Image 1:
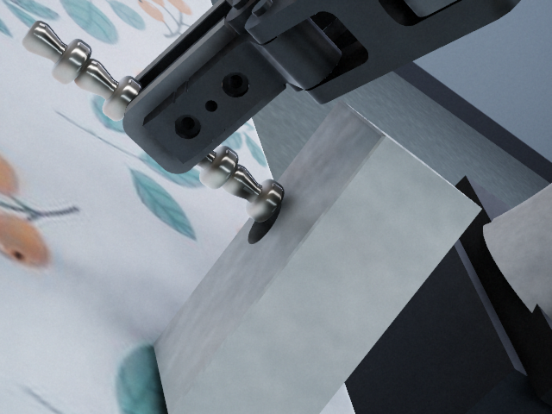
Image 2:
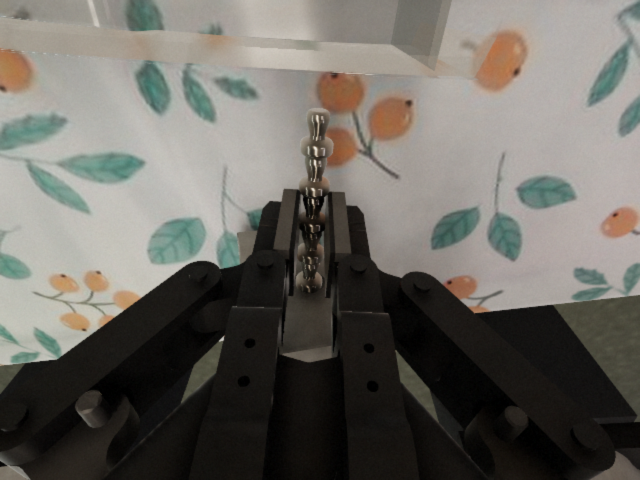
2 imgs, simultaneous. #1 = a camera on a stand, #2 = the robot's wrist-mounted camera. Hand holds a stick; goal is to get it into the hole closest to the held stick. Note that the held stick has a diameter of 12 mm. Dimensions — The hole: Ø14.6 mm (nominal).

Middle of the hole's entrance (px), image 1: (264, 221)
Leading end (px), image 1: (272, 206)
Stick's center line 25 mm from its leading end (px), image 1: (199, 153)
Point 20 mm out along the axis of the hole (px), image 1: (206, 181)
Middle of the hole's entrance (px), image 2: (310, 281)
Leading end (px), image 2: (308, 286)
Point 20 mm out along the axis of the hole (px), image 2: (311, 246)
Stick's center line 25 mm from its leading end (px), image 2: (311, 240)
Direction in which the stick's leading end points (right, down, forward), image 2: [-0.06, 0.83, 0.55]
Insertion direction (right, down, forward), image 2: [-0.05, 0.84, 0.54]
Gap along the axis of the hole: 1.4 mm
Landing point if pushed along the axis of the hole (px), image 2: (308, 288)
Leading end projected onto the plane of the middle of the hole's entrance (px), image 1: (276, 209)
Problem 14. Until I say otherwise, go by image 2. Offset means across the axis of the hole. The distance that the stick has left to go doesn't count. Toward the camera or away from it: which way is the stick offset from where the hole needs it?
Toward
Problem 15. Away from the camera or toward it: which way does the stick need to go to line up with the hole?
away
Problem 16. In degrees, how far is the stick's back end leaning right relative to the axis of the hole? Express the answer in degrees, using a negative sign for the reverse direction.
0.7
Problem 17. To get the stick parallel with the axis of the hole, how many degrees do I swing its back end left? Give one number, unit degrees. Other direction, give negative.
0.7
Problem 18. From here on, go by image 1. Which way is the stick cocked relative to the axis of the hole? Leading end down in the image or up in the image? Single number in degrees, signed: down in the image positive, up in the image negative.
0.6
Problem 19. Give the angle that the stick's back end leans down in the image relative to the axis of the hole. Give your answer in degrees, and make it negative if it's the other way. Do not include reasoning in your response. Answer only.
-0.6
